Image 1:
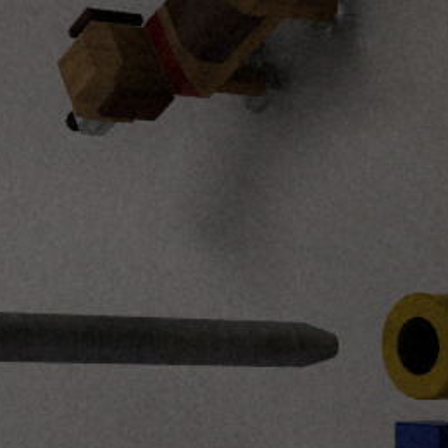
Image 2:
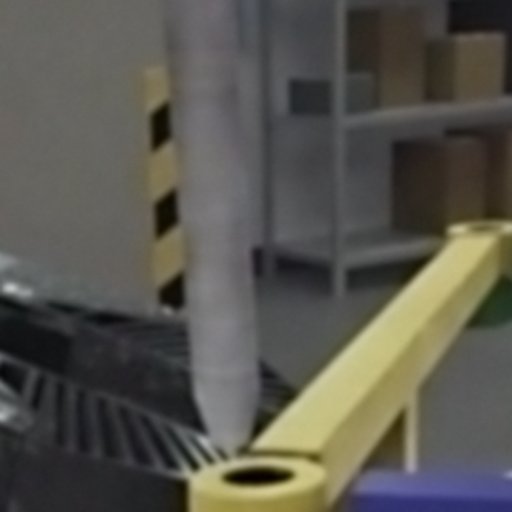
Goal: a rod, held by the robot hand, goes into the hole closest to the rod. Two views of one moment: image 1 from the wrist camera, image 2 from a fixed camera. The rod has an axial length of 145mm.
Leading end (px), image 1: (330, 345)
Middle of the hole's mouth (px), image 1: (417, 346)
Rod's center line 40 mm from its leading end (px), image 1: (73, 338)
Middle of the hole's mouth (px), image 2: (258, 476)
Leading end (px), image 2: (231, 442)
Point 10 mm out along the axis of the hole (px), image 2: (255, 379)
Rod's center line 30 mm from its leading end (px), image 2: (205, 113)
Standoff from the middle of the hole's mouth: 6.2 mm
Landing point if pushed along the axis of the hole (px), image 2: (232, 505)
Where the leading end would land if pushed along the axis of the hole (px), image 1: (364, 345)

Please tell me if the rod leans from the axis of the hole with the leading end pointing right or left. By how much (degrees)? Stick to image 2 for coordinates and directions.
Right, 2 degrees

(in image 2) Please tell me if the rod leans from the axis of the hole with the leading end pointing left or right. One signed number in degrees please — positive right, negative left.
2

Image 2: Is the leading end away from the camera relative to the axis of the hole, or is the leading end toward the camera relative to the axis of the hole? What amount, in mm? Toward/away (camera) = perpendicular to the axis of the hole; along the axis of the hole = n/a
Toward, 9.6 mm

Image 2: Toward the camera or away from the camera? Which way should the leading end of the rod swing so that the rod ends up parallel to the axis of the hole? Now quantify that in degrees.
Toward, 5 degrees

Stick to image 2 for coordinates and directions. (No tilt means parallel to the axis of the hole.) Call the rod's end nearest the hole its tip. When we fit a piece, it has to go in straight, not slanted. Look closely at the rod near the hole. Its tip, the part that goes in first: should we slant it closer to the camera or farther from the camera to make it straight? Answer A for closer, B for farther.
A
